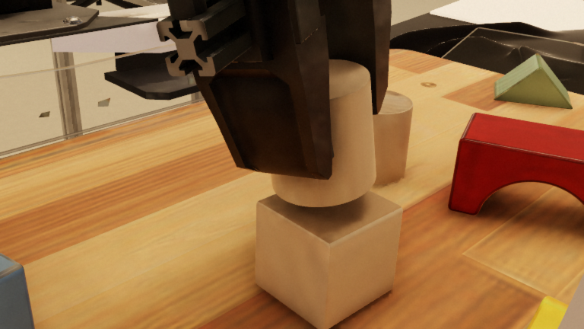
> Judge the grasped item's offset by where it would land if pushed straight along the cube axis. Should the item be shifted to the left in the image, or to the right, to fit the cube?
It should be shifted to the right.
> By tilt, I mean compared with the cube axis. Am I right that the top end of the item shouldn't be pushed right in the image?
No
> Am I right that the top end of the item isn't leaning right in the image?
Yes
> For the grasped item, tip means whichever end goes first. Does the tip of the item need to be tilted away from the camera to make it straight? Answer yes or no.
no
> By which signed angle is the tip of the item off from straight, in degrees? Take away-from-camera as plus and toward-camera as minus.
+3.9°
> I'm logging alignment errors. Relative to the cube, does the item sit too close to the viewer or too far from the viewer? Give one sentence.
It sits too far from the viewer.
